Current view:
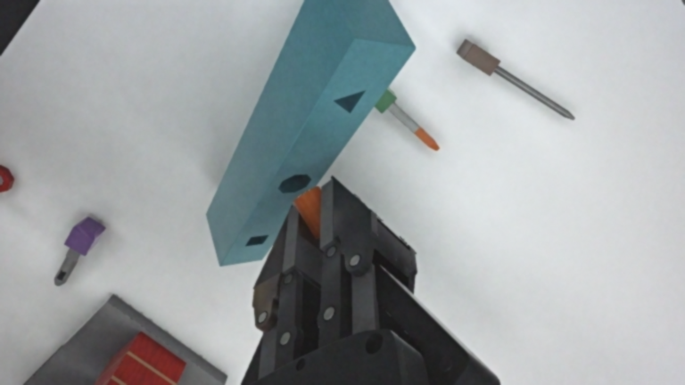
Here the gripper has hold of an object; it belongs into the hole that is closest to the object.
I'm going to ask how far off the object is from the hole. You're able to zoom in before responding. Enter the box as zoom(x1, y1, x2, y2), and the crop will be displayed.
zoom(250, 130, 350, 230)
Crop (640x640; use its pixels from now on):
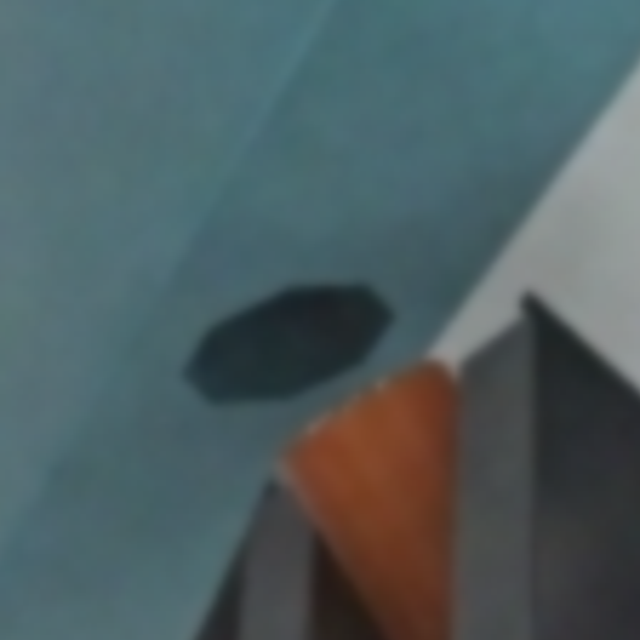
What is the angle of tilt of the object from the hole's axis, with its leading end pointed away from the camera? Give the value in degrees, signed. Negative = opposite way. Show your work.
If it were straight, the object would be seen about 64° from end-on
It's seen about 83° from end-on
Its rear end leans 83 - 64 = 19° farther from the camera, so its leading end points closer to the camera
So: -19
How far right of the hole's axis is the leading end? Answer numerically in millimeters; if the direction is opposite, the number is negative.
3.0
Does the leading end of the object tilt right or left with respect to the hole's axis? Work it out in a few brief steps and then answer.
Leading end at (361, 408)
10 mm back along its center line: (445, 541)
If it were straight, that would be at (411, 543)
The difference has a component of 32.6 px right
At about 16.02 px/mm, that's 32.6 / 16.02 = 2.0 mm
Its rear end leans asin(2.0 / 10) = 12° that way, so its leading end points left
So: left
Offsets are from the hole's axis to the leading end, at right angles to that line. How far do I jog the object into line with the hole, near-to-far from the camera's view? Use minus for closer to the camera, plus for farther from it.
+9.6 mm
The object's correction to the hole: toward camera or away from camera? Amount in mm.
Away from camera, 9.6 mm.
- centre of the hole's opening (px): (289, 345)
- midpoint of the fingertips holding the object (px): (525, 545)
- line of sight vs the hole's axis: 62 degrees
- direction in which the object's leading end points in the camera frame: [-0.54, -0.84, 0.08]
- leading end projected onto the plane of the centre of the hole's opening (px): (307, 265)
